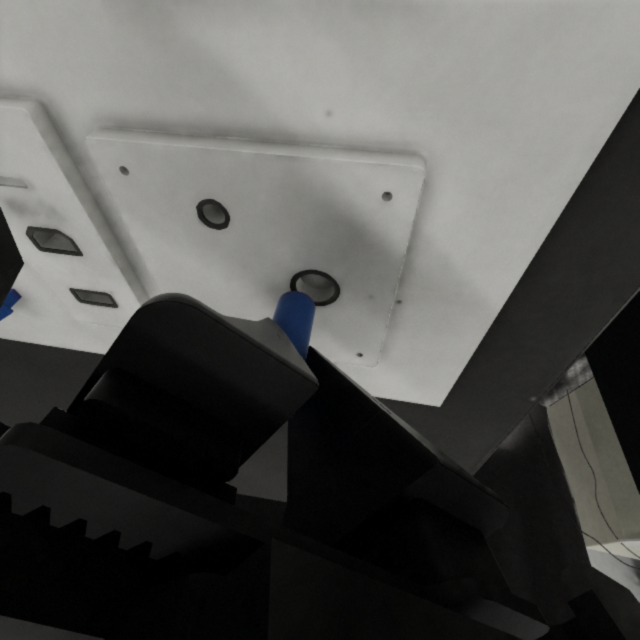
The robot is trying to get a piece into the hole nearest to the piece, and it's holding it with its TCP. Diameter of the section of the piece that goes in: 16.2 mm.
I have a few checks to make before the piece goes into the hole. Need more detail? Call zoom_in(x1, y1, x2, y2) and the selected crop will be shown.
zoom_in(240, 250, 360, 370)
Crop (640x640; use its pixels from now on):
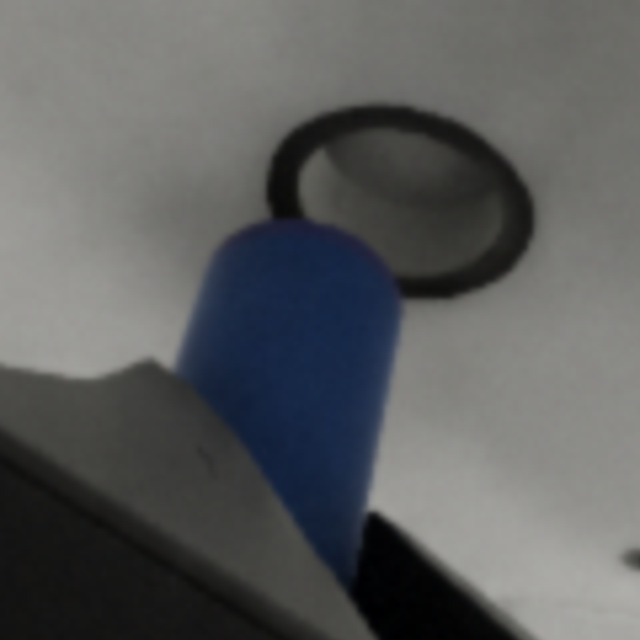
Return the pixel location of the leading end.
(303, 297)
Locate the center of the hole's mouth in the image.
(399, 207)
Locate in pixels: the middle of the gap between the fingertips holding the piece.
(258, 494)
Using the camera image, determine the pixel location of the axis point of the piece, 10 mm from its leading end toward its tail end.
(281, 379)
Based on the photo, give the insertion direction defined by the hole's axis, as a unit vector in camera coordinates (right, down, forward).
[0.17, -0.76, 0.63]
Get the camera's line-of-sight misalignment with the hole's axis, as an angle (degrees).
46
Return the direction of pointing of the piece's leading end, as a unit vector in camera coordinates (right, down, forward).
[0.11, -0.64, 0.76]
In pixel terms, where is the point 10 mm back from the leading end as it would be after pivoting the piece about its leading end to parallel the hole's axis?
(275, 395)
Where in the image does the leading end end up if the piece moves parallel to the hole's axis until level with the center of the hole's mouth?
(324, 222)
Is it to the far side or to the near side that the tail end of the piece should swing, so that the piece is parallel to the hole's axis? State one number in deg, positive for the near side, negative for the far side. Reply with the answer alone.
-10
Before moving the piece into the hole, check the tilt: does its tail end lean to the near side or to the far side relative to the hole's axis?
Near side
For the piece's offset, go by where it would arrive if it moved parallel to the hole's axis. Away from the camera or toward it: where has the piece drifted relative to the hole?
Away from it
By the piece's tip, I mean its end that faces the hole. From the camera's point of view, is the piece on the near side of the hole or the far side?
The far side.
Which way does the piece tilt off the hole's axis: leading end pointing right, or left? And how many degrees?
1° left
